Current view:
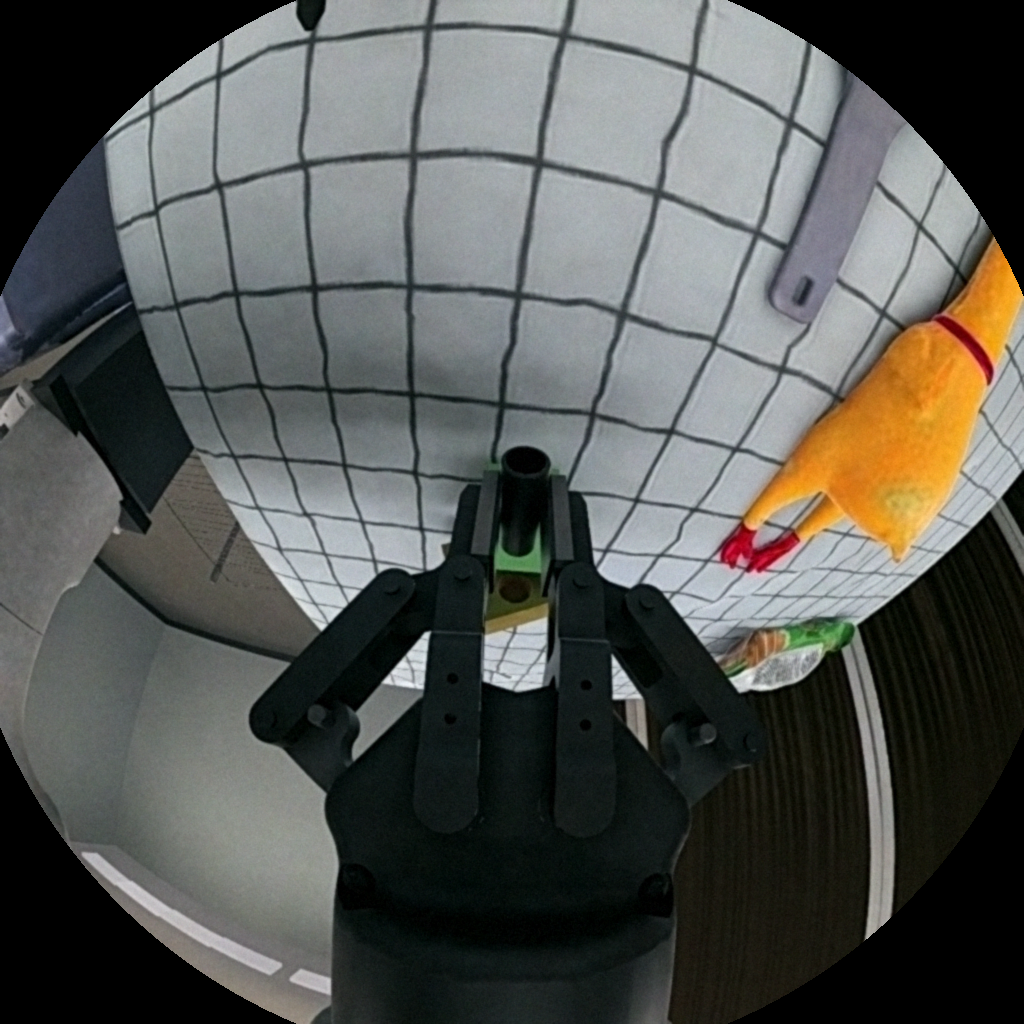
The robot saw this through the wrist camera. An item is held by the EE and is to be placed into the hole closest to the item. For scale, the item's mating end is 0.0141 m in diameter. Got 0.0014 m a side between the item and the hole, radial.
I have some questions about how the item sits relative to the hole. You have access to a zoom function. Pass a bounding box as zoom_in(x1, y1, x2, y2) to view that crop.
zoom_in(390, 430, 620, 660)
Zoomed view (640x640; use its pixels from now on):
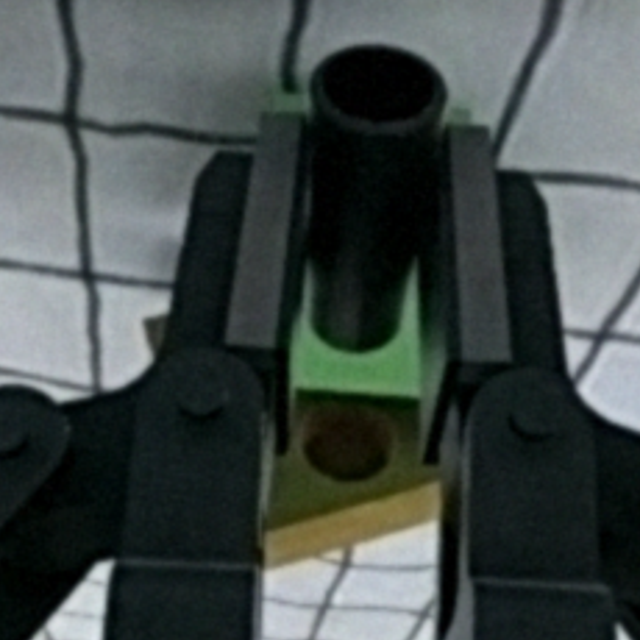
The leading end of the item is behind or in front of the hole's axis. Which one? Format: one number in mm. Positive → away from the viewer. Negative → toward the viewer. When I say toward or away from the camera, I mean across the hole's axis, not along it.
-4.5
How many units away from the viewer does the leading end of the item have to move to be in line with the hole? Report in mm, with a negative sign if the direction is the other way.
4.5
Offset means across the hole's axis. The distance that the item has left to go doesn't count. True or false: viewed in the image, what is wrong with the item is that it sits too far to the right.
False
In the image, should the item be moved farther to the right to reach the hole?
Yes
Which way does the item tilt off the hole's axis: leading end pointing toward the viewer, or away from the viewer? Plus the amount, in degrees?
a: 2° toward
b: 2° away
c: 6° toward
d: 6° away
a
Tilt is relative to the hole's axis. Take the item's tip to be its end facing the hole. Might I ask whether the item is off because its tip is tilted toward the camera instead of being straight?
Yes
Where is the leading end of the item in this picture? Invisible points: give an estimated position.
(354, 317)
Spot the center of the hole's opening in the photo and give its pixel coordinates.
(347, 439)
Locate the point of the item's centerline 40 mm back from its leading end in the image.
(375, 107)
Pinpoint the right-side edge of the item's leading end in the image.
(402, 322)
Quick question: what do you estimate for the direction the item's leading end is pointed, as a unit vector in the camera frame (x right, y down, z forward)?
[-0.05, 0.67, 0.74]
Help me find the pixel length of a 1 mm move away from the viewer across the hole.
4.8
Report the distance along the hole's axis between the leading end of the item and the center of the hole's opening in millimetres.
45.0 mm
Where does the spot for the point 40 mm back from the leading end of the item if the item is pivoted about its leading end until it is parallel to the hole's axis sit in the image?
(379, 116)
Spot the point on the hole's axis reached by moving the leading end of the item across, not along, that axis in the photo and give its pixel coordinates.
(367, 293)
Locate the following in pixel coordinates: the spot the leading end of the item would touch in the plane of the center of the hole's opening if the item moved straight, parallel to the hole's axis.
(337, 460)
